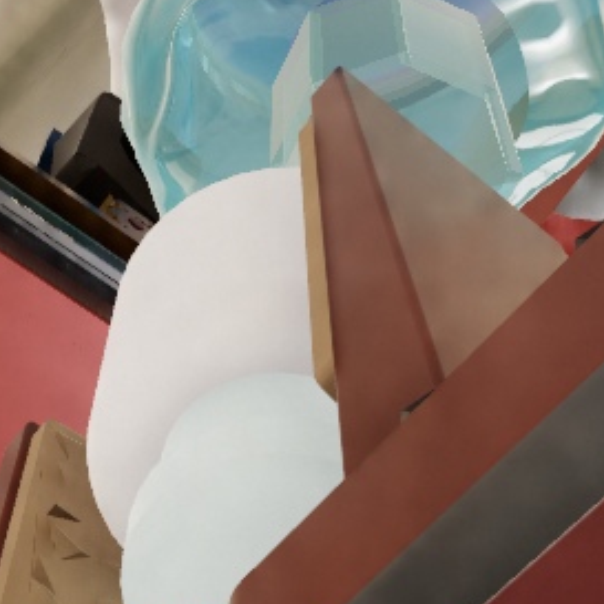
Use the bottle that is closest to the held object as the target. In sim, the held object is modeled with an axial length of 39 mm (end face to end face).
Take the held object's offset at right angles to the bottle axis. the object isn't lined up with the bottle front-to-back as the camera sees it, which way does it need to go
forward, toward the camera

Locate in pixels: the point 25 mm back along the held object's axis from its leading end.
x=293, y=498

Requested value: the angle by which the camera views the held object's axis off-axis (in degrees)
27°

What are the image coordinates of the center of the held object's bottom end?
x=293, y=336

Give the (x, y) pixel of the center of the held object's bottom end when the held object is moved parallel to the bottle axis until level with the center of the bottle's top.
x=293, y=185

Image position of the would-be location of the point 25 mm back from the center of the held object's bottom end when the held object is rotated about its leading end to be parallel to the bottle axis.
x=292, y=526

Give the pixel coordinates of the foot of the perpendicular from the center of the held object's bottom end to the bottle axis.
x=415, y=319

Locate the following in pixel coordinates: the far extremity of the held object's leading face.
x=305, y=487

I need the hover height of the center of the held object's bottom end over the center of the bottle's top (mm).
28 mm

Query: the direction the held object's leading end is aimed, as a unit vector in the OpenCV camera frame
[0.01, -0.47, 0.88]

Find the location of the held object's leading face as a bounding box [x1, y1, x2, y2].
[114, 167, 473, 486]

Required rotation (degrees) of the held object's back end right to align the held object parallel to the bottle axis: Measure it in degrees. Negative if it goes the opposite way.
-1

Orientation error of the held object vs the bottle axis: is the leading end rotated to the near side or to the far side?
far side

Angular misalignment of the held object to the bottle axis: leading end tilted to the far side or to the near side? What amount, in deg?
far side, 6°

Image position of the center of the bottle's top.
x=397, y=170
